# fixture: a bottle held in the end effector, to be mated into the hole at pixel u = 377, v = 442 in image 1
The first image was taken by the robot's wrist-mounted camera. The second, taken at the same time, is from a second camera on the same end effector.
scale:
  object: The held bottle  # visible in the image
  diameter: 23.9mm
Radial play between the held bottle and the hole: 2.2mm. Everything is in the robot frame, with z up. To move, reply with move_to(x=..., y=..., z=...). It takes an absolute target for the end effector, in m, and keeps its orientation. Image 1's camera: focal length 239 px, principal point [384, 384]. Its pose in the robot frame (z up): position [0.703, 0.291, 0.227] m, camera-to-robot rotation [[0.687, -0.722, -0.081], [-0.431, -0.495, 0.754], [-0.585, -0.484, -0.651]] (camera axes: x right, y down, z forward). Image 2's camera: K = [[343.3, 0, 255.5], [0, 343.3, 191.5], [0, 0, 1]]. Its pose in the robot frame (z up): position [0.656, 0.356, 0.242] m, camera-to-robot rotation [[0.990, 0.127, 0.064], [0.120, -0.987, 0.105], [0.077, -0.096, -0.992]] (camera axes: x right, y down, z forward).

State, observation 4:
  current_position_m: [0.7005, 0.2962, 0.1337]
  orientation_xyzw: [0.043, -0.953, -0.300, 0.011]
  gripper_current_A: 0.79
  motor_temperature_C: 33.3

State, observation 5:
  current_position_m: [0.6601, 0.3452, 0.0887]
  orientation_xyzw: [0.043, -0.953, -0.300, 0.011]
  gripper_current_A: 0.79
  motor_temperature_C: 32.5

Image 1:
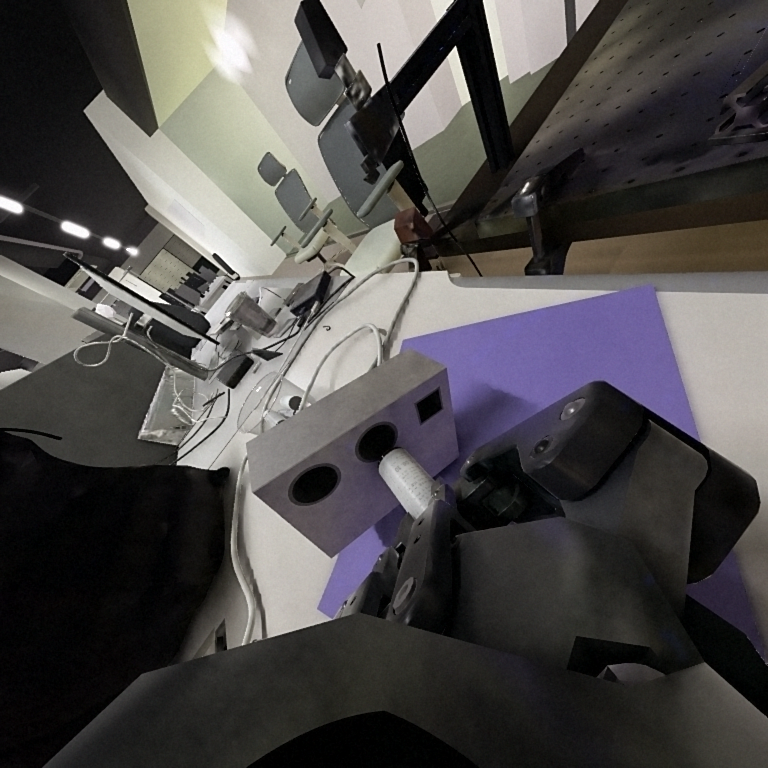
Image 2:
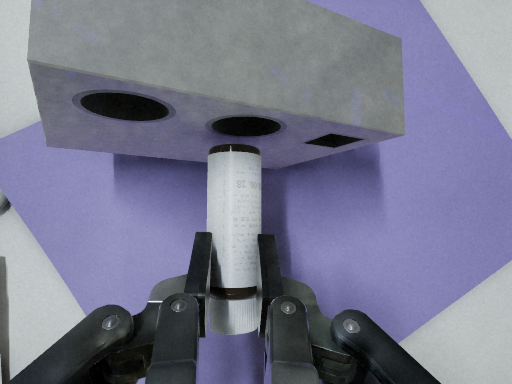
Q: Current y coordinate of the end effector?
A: 0.3452
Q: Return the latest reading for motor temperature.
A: 32.5 C
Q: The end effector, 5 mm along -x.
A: move_to(x=0.6551, y=0.3452, z=0.0887)
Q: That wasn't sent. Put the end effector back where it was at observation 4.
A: move_to(x=0.7005, y=0.2962, z=0.1337)
